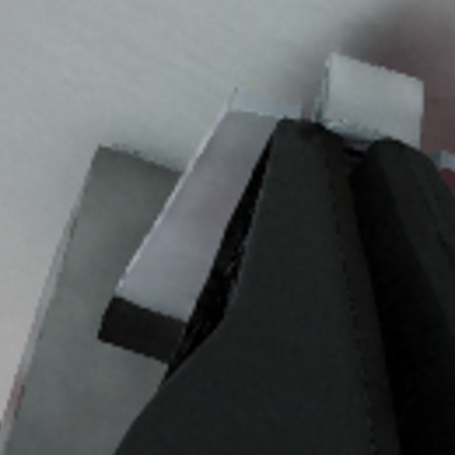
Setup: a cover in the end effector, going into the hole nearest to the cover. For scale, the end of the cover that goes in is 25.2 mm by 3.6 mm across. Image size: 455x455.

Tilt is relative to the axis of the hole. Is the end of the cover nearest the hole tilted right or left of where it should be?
right
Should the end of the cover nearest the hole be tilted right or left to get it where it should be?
left
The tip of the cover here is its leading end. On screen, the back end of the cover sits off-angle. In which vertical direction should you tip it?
Up
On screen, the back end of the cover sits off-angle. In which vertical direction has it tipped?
Down
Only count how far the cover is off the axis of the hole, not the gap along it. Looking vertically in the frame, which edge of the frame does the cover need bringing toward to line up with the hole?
The bottom edge
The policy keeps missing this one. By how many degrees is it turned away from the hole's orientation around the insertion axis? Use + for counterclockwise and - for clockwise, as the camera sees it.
2.5°
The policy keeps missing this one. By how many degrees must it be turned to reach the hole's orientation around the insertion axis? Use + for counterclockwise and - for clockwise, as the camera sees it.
-2.5°
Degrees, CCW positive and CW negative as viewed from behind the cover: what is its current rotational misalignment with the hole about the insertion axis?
2.5°
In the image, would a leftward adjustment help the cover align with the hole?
No
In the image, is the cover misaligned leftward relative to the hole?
Yes
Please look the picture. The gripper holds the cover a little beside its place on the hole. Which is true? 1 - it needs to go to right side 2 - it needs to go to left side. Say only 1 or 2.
1
